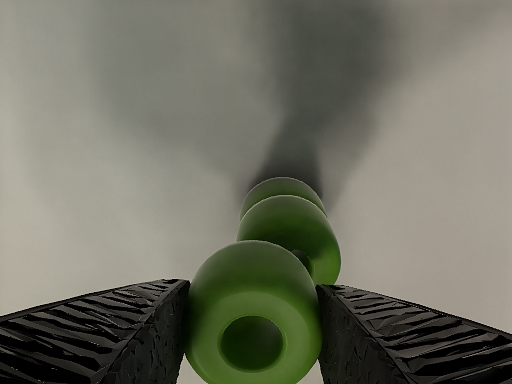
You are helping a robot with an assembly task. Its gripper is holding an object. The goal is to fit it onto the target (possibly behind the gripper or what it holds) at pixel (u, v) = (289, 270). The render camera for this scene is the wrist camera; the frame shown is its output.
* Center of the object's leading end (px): [252, 291]
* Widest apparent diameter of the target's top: 102 px
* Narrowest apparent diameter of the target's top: 86 px
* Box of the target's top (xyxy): [239, 225, 340, 311]
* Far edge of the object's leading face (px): [258, 340]
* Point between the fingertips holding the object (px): [252, 300]
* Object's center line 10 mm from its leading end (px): [252, 316]
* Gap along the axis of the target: 11.1 mm
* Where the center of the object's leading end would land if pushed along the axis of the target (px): [251, 265]
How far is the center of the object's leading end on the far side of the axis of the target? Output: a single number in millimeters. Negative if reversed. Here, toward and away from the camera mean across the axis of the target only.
-2.7
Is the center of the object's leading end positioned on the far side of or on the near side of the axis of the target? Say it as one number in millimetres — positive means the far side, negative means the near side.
-2.7
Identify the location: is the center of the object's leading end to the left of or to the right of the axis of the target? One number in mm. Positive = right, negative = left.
-9.5
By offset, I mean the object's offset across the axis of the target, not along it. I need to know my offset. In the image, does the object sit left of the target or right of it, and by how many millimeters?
Left of it, 9.5 mm
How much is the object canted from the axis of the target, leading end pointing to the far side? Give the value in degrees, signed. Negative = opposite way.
5
